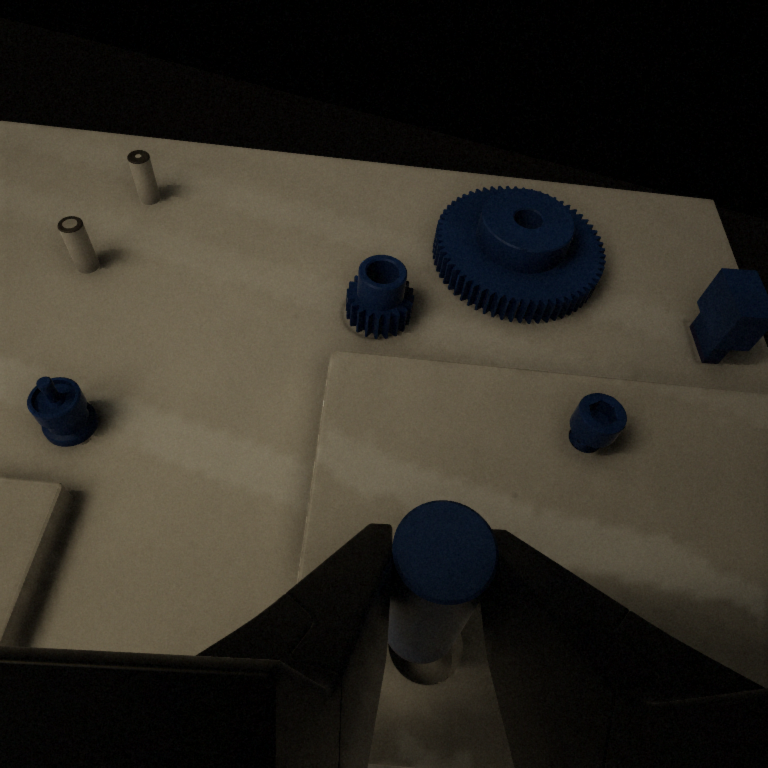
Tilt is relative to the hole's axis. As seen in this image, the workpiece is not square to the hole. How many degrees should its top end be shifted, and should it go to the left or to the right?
3 degrees, to the right
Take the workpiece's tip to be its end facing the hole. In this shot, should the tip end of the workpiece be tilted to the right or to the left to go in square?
It should be tilted to the left.
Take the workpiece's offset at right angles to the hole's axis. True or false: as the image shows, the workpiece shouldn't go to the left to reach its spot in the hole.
True
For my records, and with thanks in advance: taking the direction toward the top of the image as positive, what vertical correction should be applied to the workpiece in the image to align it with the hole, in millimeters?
-2.0 mm
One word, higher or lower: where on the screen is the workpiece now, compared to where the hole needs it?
higher
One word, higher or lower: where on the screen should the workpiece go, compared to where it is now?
lower
